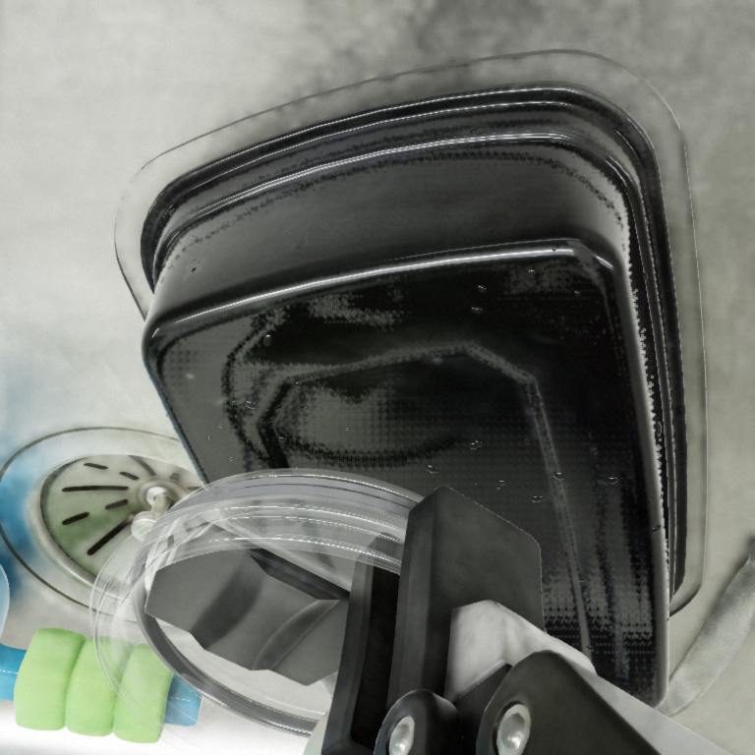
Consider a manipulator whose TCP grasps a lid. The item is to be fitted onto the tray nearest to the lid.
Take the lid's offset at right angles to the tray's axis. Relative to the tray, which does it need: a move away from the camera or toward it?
away
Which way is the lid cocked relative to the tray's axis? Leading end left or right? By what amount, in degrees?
4° right
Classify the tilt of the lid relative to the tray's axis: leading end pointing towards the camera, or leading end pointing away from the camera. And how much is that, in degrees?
1° away
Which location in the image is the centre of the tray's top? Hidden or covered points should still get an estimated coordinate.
x=448, y=563
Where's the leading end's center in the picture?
x=331, y=609
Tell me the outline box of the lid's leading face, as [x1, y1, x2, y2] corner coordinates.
[143, 466, 527, 717]
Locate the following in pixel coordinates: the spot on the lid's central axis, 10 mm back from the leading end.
x=321, y=651
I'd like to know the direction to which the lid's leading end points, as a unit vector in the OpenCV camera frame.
[0.14, -0.58, 0.80]
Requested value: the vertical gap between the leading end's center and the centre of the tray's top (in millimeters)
37.4
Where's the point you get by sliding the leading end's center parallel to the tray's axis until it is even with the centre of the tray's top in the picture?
x=349, y=481
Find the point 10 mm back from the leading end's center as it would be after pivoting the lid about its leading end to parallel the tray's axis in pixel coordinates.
x=325, y=653
